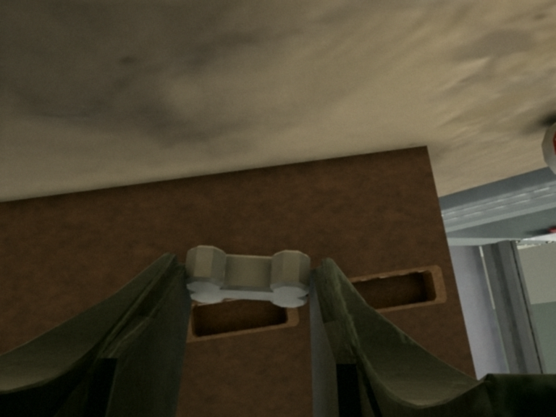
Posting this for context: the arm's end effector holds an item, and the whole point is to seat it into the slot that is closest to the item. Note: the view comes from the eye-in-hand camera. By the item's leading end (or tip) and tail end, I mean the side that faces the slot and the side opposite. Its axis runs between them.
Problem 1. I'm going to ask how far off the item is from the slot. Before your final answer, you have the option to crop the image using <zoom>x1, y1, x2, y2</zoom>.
<zoom>110, 160, 320, 370</zoom>
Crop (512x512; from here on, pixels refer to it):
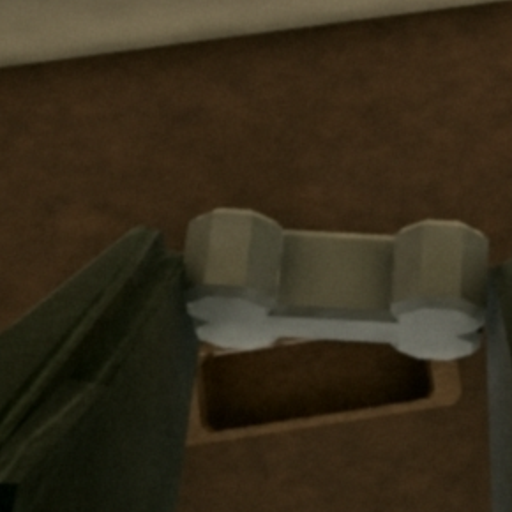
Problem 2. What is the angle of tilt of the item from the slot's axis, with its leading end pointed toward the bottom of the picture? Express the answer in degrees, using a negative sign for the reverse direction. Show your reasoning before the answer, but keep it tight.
Leading end at [339, 314]
10 mm back along its center line: [336, 281]
If it were straight, that would be at [338, 309]
The difference has a component of 28.4 px toward the top of the picture
At about 9.36 px/mm, that's 28.4 / 9.36 = 3.0 mm
Its tail end leans asin(3.0 / 10) = 17° that way, so its leading end points toward the bottom of the picture
Final answer: 17
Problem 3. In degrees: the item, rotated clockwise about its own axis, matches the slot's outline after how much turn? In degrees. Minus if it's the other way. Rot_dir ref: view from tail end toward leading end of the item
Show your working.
Across its leading end, its midline runs from [211, 307] to [466, 321]
Matched to the slot, that would run from [211, 333] to [464, 296]
So it's rolled about 12° clockwise
Final answer: -12
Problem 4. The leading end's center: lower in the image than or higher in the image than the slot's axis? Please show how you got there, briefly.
Leading end at [339, 314], slot at [314, 376]
Gap along the axis ≈ 36.5 mm
Pushed straight in, it lands at [339, 330]
Its miss has a component of 46.6 px toward the top of the picture
Scale that way ≈ 7.21 px/mm
Offset = 46.6 / 7.21 = 6.5 mm
Final answer: Higher
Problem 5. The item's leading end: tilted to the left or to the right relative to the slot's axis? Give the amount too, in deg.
Right, 1°
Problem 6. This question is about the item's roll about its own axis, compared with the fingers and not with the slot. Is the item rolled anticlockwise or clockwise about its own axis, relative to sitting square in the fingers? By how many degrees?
Clockwise, 2°
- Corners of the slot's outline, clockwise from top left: [192, 355], [424, 320], [436, 398], [201, 434]
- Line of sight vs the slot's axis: 1°
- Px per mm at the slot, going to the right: 7.2
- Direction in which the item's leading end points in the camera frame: [-0.02, 0.49, 0.87]
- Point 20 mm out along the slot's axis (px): [311, 374]
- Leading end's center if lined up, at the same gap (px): [307, 372]
